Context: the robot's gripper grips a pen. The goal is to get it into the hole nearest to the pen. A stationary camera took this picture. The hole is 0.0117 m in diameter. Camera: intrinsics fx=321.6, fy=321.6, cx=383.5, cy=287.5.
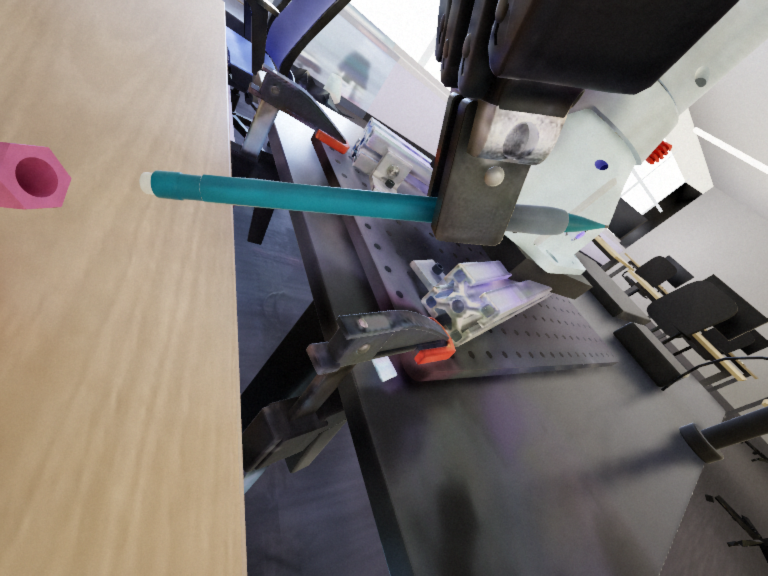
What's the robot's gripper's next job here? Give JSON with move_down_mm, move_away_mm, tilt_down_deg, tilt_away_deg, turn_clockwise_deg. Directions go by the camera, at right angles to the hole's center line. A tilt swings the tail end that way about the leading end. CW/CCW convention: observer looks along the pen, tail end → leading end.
{"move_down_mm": 1.5, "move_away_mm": 0.3, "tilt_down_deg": 0, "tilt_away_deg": -8, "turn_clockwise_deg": 0}
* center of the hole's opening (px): (37, 177)
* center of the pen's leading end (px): (145, 183)
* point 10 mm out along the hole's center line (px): (69, 180)
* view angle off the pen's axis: 59 degrees
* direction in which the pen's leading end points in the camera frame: [-0.99, -0.07, -0.11]
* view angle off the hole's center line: 41 degrees
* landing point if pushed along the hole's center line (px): (35, 172)
